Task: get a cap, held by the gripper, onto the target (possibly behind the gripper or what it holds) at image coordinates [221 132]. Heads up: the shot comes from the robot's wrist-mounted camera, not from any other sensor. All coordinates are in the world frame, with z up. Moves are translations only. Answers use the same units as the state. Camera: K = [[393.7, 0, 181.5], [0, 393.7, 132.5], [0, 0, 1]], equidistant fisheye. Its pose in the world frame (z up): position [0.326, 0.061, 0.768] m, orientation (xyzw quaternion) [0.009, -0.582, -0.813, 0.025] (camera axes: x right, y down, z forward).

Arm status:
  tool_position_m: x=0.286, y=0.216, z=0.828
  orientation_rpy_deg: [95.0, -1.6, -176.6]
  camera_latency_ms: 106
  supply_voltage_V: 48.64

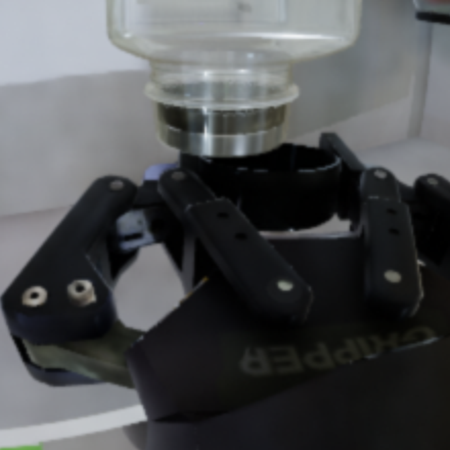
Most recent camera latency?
106 ms
